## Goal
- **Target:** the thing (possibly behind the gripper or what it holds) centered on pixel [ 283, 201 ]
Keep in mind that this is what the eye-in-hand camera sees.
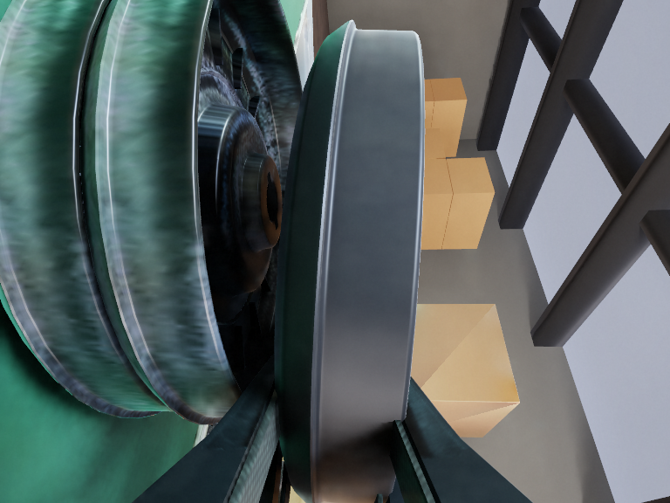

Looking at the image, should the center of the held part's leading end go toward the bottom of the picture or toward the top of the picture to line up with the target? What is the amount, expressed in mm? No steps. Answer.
up, 20.2 mm
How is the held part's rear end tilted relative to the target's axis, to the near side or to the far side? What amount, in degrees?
far side, 1 degree
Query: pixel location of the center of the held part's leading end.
[316, 260]
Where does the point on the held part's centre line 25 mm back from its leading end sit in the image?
[391, 266]
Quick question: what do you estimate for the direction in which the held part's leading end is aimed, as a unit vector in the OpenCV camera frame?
[-0.99, -0.07, 0.08]
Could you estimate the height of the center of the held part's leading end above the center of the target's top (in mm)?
11.2 mm
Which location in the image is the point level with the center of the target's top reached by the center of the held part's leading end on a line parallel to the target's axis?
[284, 261]
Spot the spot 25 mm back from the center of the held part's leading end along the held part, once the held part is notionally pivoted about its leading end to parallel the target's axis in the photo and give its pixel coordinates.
[391, 259]
